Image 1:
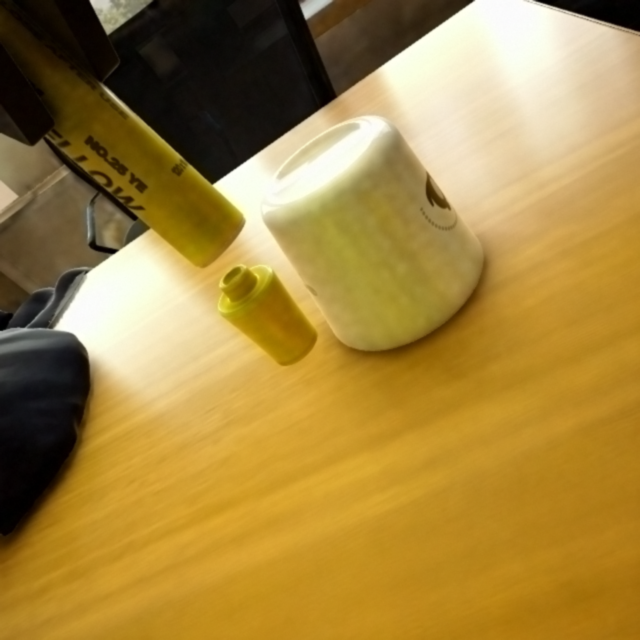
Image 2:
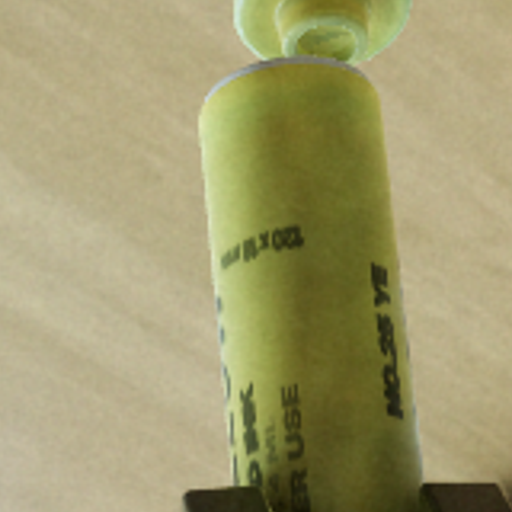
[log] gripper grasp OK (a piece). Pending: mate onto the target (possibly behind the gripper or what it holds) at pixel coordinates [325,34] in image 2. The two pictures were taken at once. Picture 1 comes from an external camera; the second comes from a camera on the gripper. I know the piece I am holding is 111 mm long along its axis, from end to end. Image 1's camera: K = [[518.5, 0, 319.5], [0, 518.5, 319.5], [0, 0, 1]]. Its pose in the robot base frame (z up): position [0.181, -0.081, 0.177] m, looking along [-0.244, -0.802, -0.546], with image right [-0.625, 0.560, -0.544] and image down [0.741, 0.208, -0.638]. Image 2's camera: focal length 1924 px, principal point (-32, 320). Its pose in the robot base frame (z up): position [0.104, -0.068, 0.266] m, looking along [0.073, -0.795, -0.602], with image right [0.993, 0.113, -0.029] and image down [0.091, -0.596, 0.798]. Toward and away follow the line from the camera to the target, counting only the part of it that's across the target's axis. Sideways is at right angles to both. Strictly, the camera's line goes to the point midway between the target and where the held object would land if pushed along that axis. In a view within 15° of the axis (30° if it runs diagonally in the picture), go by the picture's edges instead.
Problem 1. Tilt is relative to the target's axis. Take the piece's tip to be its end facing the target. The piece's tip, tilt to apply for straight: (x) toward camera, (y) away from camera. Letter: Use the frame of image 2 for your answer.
y
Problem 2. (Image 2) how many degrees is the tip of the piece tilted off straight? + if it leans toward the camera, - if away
+11.3°
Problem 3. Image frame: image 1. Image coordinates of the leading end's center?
(223, 243)
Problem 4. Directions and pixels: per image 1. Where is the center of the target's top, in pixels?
(236, 280)
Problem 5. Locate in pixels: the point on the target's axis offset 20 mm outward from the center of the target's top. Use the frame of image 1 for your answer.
(184, 224)
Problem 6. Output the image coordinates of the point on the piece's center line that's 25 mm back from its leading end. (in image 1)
(144, 173)
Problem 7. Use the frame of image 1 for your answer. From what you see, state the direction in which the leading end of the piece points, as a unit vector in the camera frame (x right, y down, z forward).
[0.68, 0.62, 0.40]
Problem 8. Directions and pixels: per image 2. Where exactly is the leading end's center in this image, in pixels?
(288, 101)
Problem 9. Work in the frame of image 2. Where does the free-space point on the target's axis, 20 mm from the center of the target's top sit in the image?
(342, 179)
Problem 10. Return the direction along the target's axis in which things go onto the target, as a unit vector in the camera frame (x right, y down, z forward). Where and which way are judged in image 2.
[0.03, -0.80, 0.60]
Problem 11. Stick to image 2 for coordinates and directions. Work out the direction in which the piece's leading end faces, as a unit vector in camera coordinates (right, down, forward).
[-0.01, -0.90, 0.44]
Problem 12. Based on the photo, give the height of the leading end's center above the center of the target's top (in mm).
9
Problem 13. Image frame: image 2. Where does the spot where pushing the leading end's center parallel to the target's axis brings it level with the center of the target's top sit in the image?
(281, 37)
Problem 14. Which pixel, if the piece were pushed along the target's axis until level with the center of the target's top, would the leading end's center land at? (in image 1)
(245, 268)
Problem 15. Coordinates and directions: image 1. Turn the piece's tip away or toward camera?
away
